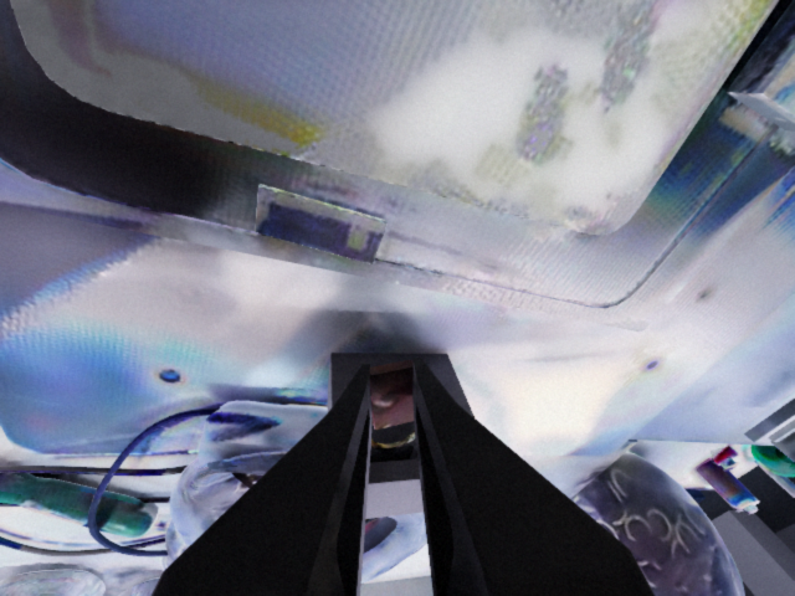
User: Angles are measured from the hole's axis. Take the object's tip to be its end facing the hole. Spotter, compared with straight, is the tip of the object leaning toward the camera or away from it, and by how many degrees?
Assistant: Away from the camera, 3.1°
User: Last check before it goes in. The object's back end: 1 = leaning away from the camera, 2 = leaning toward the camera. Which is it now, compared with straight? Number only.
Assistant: 2
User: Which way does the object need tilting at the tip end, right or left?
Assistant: Left
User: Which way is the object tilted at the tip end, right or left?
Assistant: Right
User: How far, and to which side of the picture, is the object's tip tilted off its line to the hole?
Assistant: 10.7° to the right
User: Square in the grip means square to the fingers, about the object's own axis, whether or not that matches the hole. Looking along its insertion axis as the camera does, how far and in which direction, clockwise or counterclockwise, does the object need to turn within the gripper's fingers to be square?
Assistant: It needs to turn 13.0° clockwise in the fingers.
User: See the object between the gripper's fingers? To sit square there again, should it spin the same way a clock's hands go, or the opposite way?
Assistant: It should spin the same way as a clock's hands, by 13.0°.
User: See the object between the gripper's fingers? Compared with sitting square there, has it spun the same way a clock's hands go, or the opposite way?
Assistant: It has spun the opposite way to a clock's hands, by 13.0°.
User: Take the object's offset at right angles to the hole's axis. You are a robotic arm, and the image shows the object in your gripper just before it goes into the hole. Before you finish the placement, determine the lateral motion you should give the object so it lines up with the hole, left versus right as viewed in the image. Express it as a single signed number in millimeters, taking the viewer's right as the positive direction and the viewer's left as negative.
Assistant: -3 mm
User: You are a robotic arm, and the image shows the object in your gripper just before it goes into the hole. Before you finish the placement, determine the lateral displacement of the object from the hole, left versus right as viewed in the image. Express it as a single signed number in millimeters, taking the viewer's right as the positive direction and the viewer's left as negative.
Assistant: +3 mm
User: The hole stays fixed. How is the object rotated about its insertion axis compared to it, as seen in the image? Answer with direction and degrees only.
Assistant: counterclockwise 4.4 degrees
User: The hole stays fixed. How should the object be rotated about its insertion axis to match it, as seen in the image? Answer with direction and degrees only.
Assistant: clockwise 4.4 degrees
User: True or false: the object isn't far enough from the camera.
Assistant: False
